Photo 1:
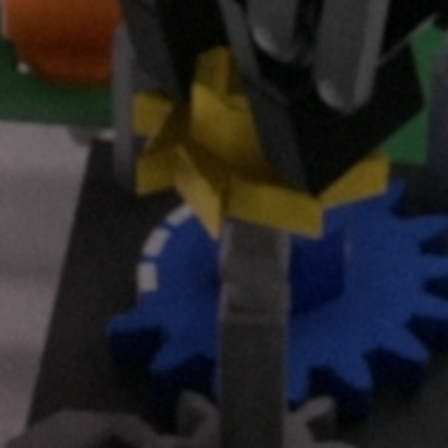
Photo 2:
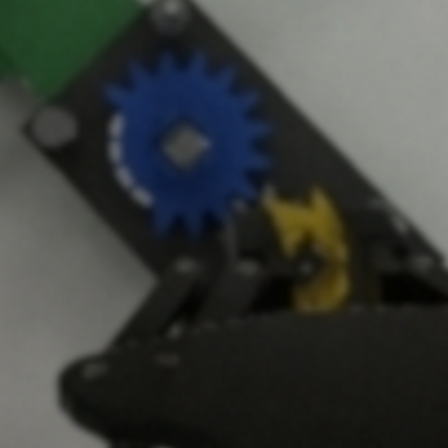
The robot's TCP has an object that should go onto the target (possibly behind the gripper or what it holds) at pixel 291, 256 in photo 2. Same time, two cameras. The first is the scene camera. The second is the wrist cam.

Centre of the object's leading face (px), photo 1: x=258, y=163
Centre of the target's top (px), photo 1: x=254, y=235
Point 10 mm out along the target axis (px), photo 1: x=255, y=172
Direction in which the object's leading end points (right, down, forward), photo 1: [-0.12, 0.82, 0.56]
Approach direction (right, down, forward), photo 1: [-0.08, 0.79, 0.60]
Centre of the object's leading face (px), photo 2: x=299, y=262
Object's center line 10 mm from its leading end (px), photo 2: x=307, y=266
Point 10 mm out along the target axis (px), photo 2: x=298, y=263
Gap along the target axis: 11.4 mm
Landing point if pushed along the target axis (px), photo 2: x=291, y=254
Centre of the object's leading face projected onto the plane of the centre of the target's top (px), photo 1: x=257, y=234
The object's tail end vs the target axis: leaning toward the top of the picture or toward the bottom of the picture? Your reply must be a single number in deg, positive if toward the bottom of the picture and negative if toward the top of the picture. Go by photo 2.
-4
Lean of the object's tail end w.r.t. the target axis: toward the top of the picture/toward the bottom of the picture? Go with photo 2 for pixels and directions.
Up
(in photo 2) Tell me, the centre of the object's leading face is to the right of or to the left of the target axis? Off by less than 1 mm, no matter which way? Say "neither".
neither
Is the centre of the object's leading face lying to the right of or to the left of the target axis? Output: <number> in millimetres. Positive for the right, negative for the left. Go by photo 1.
0.4
